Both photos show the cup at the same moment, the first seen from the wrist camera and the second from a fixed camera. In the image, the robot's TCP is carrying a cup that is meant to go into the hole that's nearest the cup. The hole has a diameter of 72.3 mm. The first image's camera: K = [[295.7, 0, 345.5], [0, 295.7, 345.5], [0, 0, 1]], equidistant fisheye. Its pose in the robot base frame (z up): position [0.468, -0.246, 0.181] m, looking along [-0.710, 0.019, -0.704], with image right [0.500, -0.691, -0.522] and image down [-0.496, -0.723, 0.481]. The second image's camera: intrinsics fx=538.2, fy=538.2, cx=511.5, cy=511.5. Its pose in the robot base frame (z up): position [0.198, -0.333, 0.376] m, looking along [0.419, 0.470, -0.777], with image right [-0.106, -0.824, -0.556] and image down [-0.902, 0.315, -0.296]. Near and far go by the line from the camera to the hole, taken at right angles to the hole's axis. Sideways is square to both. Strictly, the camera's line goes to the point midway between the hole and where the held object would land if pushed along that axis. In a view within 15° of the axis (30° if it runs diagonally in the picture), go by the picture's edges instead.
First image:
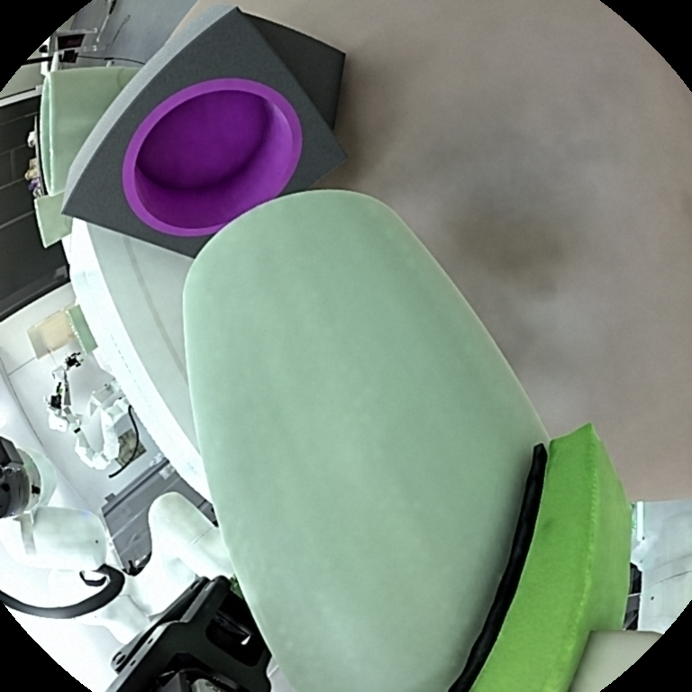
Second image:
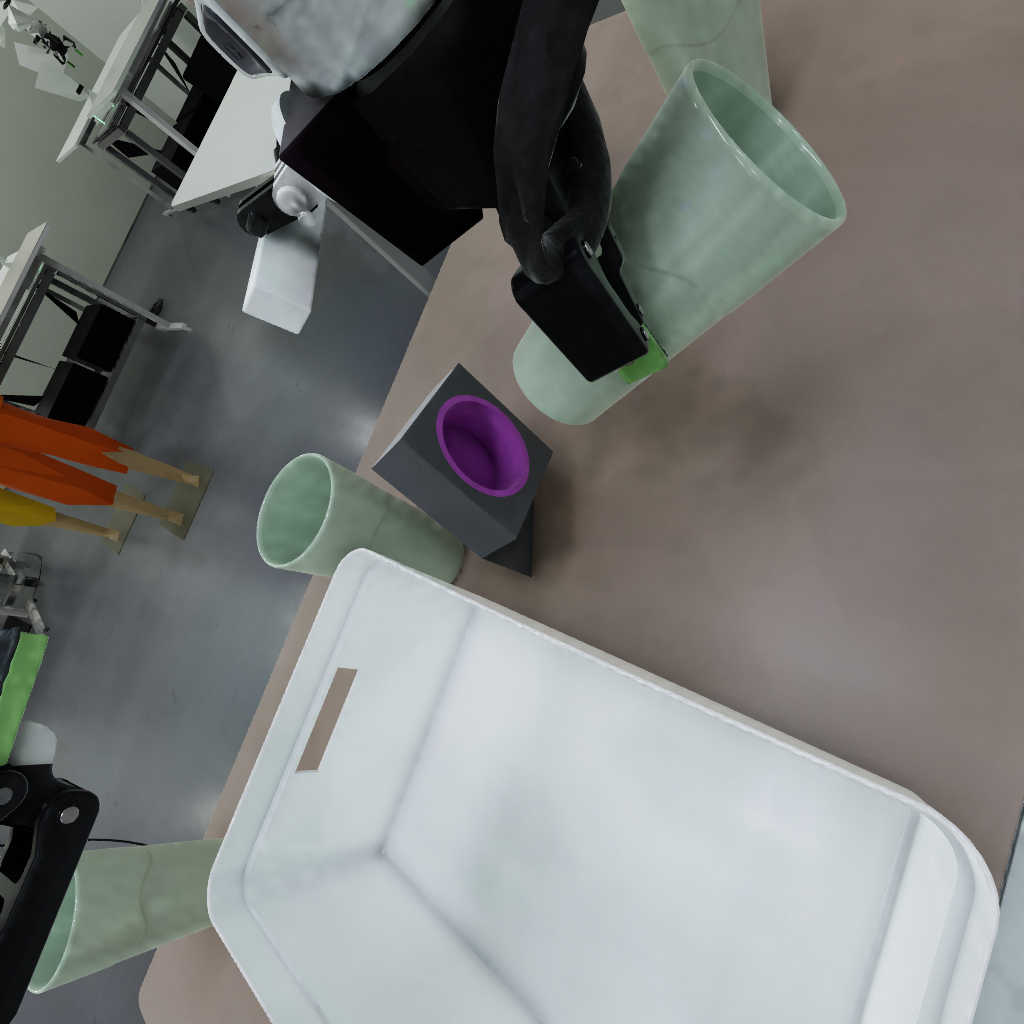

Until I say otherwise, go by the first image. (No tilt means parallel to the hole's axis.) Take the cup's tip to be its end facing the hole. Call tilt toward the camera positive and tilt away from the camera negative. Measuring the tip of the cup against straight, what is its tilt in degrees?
-6°
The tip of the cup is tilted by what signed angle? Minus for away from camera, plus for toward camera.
-6°
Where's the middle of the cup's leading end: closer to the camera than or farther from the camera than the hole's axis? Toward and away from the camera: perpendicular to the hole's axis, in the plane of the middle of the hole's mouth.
closer
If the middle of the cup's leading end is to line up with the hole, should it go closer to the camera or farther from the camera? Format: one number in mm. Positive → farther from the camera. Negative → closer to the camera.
+3
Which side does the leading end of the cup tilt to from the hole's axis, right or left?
right
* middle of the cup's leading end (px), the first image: (299, 282)
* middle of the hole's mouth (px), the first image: (216, 166)
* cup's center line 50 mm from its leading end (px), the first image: (370, 452)
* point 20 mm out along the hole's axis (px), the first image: (228, 190)
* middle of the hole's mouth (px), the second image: (485, 444)
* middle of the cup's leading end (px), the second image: (557, 381)
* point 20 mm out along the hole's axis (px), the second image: (502, 431)
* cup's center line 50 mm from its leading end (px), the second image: (605, 327)
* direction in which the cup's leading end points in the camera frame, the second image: [-0.48, 0.42, 0.77]
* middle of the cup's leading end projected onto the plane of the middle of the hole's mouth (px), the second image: (487, 438)
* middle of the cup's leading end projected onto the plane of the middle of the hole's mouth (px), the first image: (225, 155)
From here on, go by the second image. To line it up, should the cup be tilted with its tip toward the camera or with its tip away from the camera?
Tilt it 7° with its tip toward the camera.
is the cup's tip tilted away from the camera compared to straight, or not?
yes
